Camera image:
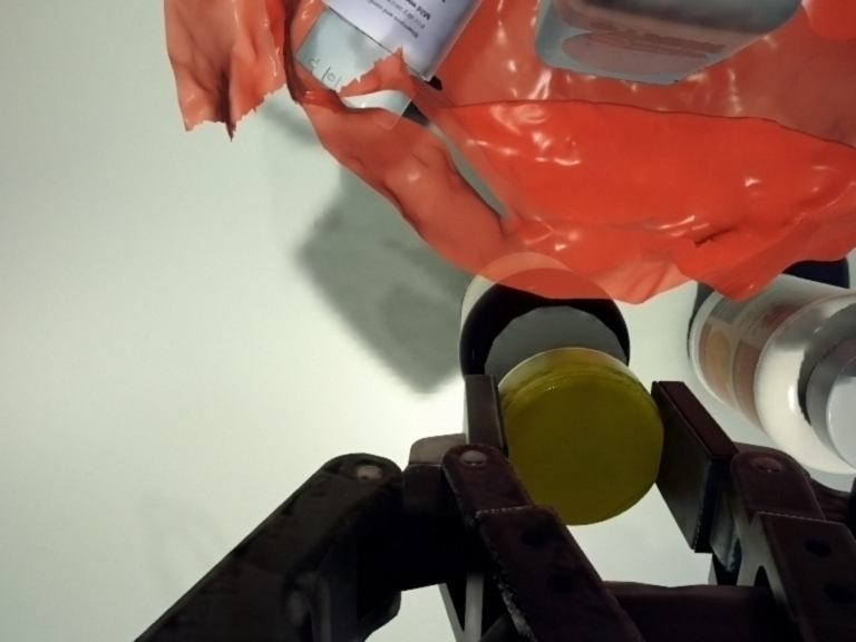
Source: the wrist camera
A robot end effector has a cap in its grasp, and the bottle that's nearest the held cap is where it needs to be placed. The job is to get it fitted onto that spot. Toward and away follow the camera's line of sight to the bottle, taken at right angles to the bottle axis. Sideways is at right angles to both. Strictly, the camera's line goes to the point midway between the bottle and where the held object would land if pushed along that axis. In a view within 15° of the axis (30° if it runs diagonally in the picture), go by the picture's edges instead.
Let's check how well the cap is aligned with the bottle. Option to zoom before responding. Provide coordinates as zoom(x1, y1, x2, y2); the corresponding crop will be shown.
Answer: zoom(320, 180, 730, 590)
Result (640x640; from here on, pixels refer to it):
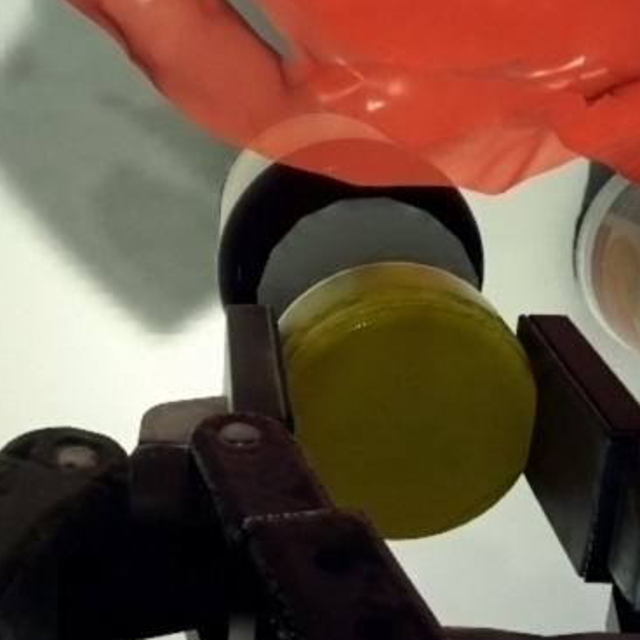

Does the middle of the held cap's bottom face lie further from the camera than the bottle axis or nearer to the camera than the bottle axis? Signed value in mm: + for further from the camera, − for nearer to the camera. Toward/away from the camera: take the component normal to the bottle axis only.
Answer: 9.4

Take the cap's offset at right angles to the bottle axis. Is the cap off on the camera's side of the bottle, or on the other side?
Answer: the other side

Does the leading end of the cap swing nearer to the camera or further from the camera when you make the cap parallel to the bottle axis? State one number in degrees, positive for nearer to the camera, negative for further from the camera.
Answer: -11
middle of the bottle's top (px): (367, 307)
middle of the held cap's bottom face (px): (386, 379)
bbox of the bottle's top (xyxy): [256, 197, 480, 413]
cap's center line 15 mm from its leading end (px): (404, 430)
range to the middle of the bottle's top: 18.0 cm
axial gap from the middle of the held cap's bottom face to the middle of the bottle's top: 8.1 mm
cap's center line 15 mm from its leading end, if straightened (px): (401, 411)
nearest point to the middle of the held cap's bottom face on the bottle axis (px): (374, 320)
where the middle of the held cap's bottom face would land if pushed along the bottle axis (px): (379, 363)
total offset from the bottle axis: 9.7 mm
